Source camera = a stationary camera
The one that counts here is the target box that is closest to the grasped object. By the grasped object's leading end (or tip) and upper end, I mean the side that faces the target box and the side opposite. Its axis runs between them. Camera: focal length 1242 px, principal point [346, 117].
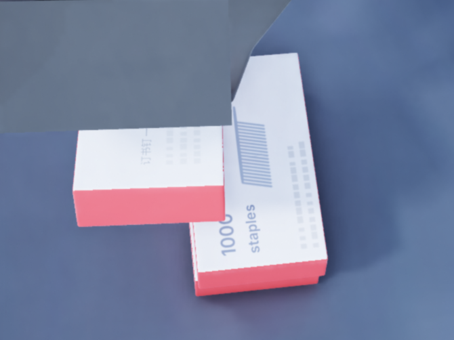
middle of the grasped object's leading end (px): [154, 133]
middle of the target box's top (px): [250, 156]
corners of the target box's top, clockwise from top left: [176, 60], [298, 50], [329, 260], [196, 274]
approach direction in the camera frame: [-0.08, 0.47, 0.88]
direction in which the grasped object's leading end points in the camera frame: [-0.04, 0.75, 0.66]
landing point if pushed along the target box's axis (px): [159, 171]
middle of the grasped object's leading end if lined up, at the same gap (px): [251, 117]
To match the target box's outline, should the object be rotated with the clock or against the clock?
against
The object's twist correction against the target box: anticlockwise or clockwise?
The twist correction is anticlockwise.
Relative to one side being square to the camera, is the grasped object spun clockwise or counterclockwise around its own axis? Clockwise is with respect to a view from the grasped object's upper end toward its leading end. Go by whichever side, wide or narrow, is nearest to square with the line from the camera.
clockwise
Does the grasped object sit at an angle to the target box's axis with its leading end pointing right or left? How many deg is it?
0 degrees
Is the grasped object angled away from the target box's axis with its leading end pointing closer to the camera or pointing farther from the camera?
closer
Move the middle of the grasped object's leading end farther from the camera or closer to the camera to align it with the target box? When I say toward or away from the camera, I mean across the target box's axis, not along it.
farther
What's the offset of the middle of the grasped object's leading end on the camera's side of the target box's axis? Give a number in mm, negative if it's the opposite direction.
+3.5
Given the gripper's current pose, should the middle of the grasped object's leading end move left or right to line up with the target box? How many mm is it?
right, 25.9 mm
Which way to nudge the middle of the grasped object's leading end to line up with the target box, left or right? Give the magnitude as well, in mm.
right, 25.9 mm
